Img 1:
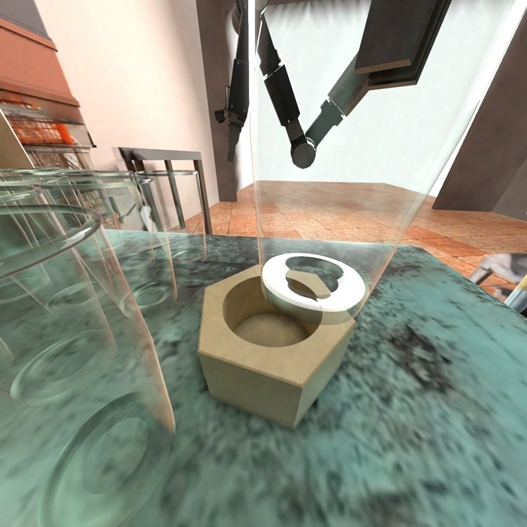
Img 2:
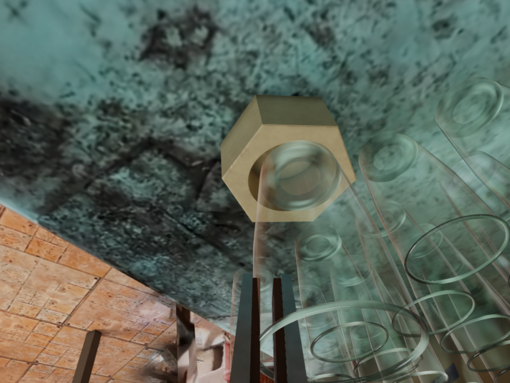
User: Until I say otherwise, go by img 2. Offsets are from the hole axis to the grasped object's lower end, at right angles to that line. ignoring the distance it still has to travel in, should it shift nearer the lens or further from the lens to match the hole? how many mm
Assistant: further from the lens, 20.8 mm
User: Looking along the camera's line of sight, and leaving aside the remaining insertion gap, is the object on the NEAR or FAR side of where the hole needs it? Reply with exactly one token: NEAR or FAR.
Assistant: NEAR
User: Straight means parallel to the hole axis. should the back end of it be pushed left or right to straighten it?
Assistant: right
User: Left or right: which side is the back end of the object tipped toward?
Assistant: Left
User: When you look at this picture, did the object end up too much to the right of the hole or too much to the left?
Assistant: right
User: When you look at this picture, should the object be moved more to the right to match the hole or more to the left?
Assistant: left
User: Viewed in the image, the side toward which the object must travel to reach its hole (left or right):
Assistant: Left
